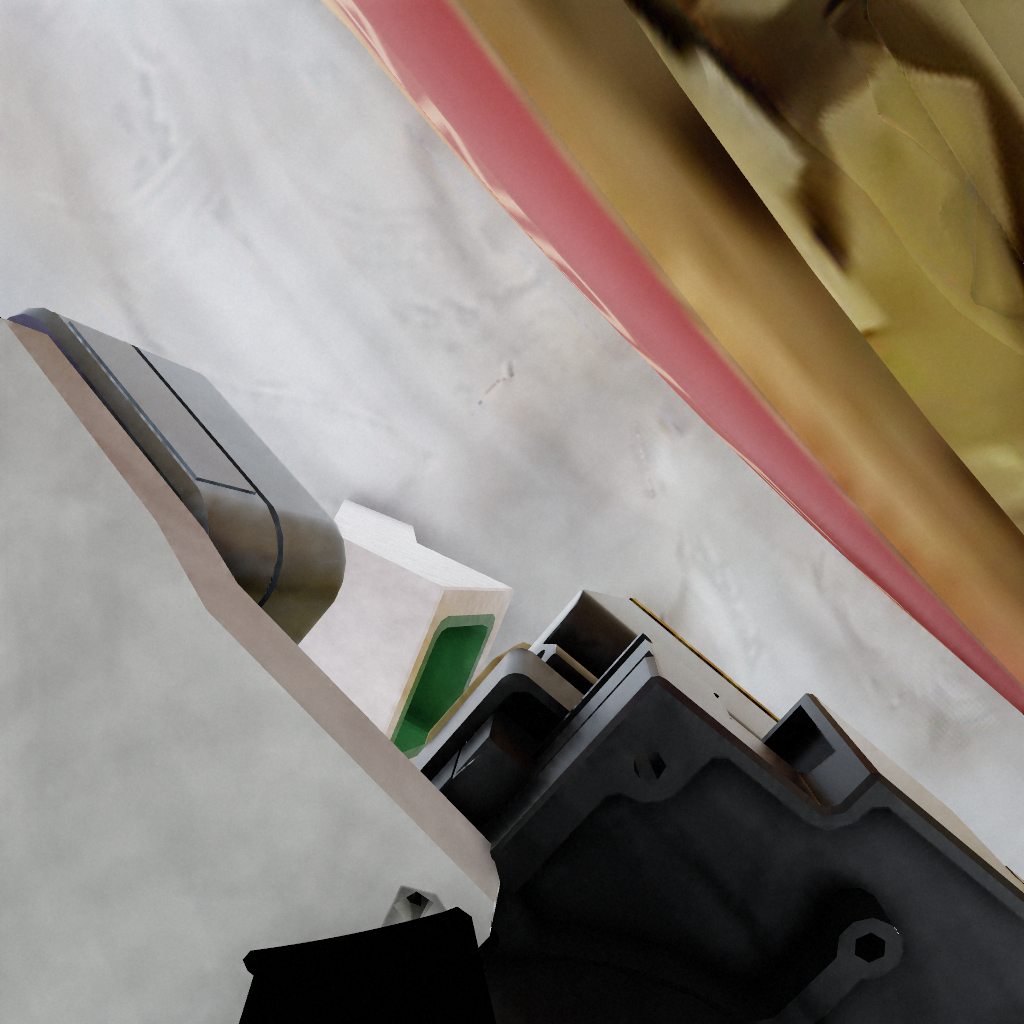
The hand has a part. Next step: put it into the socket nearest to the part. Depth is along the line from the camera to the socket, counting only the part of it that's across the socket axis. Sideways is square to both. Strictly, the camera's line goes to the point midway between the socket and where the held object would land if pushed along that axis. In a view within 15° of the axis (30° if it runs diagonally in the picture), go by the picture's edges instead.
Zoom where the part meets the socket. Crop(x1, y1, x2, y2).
crop(320, 510, 640, 830)
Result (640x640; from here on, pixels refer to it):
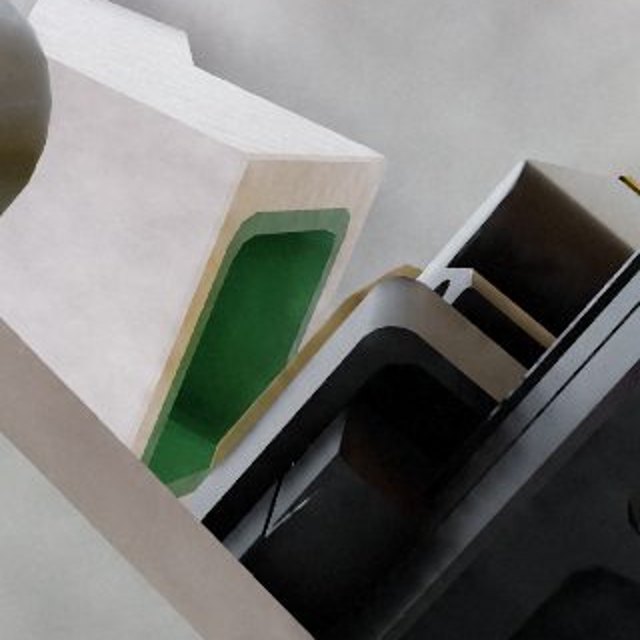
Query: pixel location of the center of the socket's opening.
[245, 352]
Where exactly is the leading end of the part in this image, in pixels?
[306, 354]
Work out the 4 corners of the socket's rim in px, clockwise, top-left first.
[242, 235], [341, 228], [248, 453], [135, 496]
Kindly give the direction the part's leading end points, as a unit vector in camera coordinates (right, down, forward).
[-0.73, -0.66, 0.19]
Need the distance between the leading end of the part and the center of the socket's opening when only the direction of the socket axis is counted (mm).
7.0
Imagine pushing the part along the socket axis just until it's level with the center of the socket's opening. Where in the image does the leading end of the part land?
[251, 324]
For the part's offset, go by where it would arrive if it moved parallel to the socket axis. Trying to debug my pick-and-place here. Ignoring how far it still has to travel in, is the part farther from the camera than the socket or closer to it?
Closer
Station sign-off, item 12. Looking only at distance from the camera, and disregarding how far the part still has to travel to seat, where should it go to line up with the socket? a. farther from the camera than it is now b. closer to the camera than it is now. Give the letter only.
a
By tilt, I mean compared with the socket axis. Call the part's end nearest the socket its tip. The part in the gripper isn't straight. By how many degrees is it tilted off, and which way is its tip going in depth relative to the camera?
13.8°, tip toward the camera
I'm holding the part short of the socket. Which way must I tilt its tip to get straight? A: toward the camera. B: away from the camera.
B
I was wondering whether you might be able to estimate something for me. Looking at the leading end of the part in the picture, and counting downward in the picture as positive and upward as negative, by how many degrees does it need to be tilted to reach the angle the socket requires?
+15.5°
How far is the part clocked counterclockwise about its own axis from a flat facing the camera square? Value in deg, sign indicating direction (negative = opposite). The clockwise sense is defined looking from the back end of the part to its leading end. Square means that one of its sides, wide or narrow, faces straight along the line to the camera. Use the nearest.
+18.7
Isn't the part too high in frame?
Yes
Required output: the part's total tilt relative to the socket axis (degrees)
20.7
